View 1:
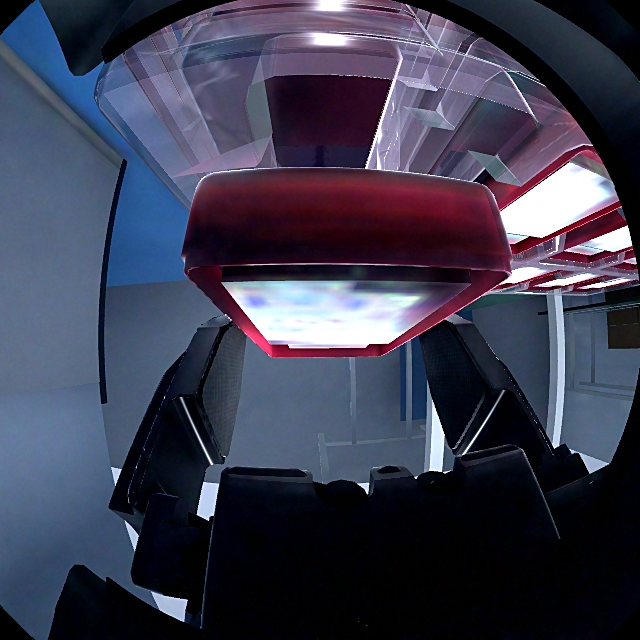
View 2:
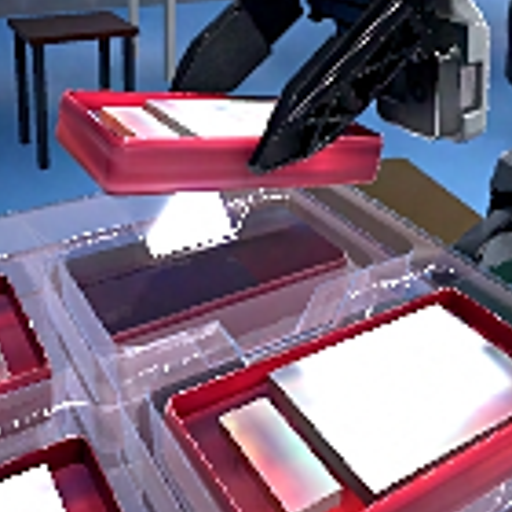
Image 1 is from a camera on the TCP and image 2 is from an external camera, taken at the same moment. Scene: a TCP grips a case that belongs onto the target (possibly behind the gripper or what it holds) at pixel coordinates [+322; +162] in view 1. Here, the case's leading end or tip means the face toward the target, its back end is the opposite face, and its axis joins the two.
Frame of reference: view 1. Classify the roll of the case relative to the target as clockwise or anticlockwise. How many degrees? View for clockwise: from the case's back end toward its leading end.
0 degrees
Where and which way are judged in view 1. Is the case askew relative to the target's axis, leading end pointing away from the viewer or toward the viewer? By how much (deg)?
10 degrees away
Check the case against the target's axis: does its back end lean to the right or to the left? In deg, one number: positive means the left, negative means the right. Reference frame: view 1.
0
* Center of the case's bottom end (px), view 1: [333, 281]
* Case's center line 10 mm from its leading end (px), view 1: [334, 309]
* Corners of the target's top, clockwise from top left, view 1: [255, 46], [406, 51], [351, 217], [286, 218]
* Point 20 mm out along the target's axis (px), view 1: [324, 205]
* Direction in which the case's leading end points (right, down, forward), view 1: [-0.01, -0.97, 0.25]
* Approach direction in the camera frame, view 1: [-0.03, -1.00, 0.07]
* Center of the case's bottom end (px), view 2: [221, 162]
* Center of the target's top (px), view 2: [217, 272]
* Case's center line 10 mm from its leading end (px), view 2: [225, 137]
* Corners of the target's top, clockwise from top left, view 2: [65, 288], [304, 220], [353, 257], [98, 342]
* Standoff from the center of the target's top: 48.7 mm
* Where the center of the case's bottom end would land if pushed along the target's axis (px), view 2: [219, 274]
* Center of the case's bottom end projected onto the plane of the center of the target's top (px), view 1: [328, 162]
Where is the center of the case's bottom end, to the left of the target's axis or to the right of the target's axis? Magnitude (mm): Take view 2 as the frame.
0.8 mm right
